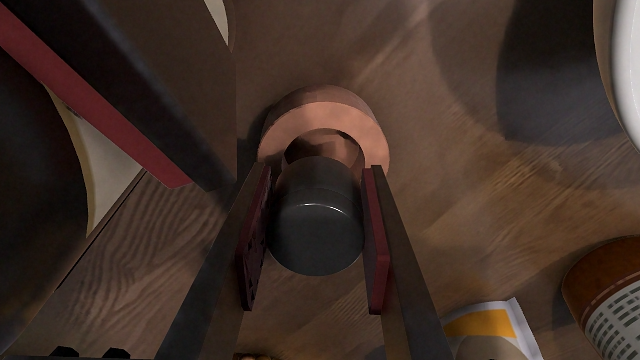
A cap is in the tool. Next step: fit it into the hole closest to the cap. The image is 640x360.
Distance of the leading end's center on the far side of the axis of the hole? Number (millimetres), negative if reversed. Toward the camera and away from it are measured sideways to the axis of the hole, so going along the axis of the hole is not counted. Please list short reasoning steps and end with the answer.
Leading end at (317, 193), hole at (323, 166)
Gap along the axis ≈ 15.8 mm
Pushed straight in, it lands at (315, 171)
Its miss has a component of 4.2 px to the far side
Scale that way ≈ 2.13 px/mm
Offset = 4.2 / 2.13 = 2.0 mm
Answer: 2.0
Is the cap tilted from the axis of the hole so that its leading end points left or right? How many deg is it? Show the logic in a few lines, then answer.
Leading end at (317, 193)
20 mm back along its center line: (315, 228)
If it were straight, that would be at (320, 229)
The difference has a component of 4.8 px left
At about 3.17 px/mm, that's 4.8 / 3.17 = 1.5 mm
Its tail end leans asin(1.5 / 20) = 4° that way, so its leading end points right
Answer: Right, 4°
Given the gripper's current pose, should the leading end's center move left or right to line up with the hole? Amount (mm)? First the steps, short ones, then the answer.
Leading end at (317, 193), hole at (323, 166)
Gap along the axis ≈ 15.8 mm
Pushed straight in, it lands at (315, 171)
Its miss has a component of 8.1 px left
Scale that way ≈ 2.47 px/mm
Offset = 8.1 / 2.47 = 3.3 mm
Answer: Right, 3.3 mm
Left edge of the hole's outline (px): (281, 171)
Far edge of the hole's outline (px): (326, 200)
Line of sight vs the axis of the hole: 30°
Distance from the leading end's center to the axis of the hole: 3.8 mm
